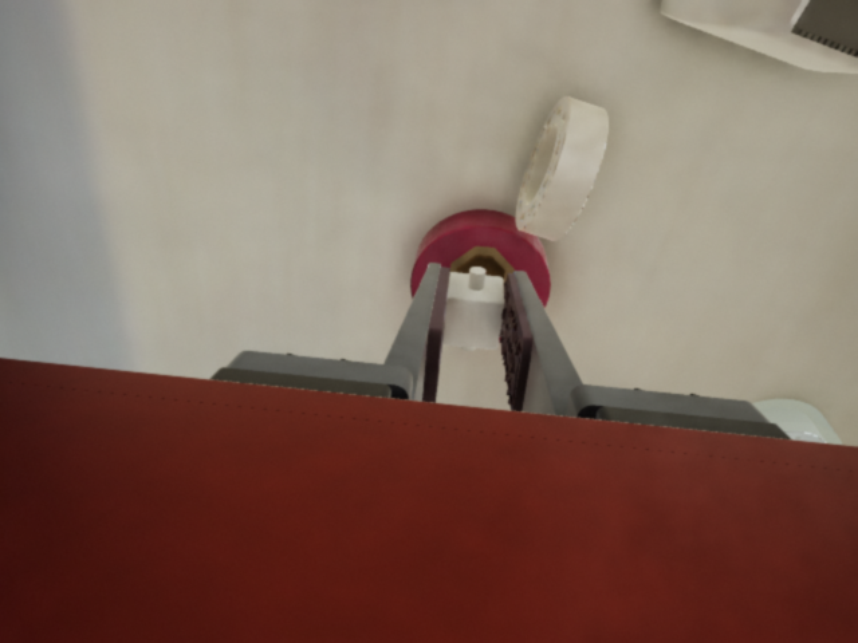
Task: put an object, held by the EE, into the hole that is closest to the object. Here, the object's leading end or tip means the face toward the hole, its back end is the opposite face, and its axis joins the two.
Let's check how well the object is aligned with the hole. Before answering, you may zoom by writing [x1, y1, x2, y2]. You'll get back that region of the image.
[360, 120, 610, 370]
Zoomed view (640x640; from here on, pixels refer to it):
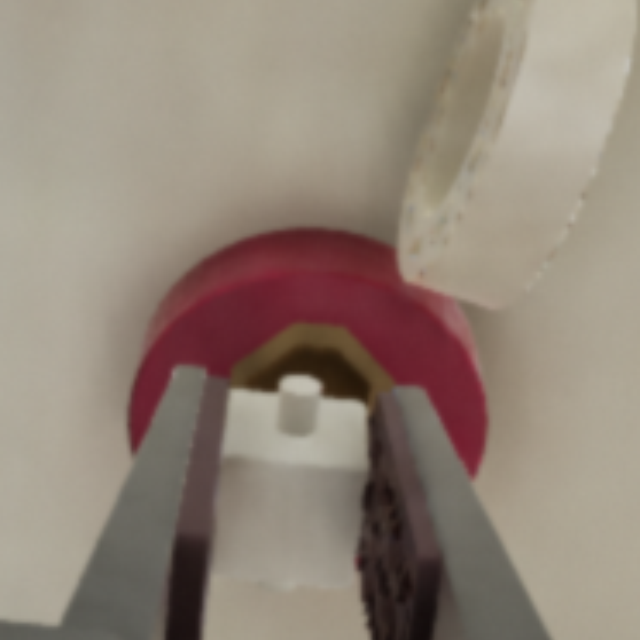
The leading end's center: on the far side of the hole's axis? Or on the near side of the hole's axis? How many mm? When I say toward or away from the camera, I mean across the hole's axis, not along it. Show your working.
Leading end at x=289, y=452, hole at x=305, y=435
Gap along the axis ≈ 25.5 mm
Pushed straight in, it lands at x=293, y=353
Its miss has a component of 81.8 px to the near side
Scale that way ≈ 6.05 px/mm
Offset = 81.8 / 6.05 = 13.5 mm
So: near side, 13.5 mm
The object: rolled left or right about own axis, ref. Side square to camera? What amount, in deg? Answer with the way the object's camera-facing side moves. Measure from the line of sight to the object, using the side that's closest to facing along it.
right, 4°
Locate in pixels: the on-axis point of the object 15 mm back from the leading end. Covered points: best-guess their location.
x=286, y=516
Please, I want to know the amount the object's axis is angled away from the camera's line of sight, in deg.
30°
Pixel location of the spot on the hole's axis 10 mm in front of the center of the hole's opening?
x=304, y=473
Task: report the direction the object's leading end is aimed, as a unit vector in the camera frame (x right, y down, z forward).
[0.09, -0.54, 0.84]
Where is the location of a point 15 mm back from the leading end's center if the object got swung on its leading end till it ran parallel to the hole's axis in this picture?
x=286, y=521
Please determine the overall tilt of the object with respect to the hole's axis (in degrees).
3°
